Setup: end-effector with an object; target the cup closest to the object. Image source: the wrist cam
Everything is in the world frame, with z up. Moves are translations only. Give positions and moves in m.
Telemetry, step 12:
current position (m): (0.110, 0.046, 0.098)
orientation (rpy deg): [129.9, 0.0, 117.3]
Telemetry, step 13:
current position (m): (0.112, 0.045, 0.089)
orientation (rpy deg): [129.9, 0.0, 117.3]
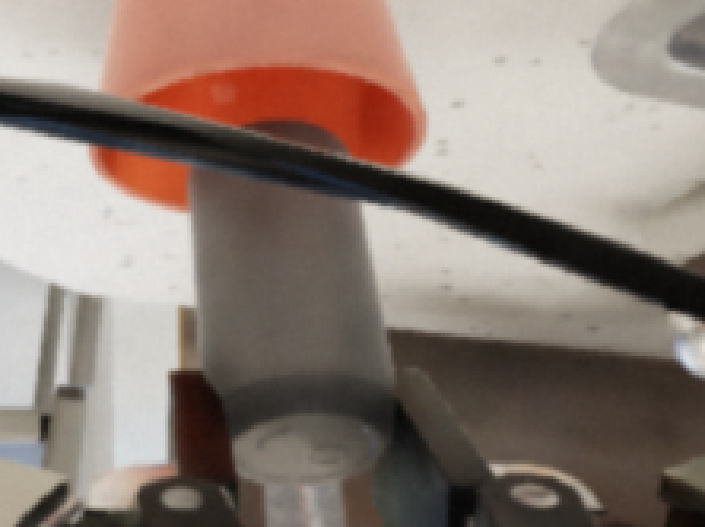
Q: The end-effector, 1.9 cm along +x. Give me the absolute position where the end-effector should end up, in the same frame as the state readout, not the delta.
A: (0.131, 0.045, 0.089)

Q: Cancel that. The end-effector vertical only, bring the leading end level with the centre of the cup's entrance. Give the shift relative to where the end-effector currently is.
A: (0.000, 0.000, -0.004)

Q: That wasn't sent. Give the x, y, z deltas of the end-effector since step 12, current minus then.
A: (0.002, -0.001, -0.009)
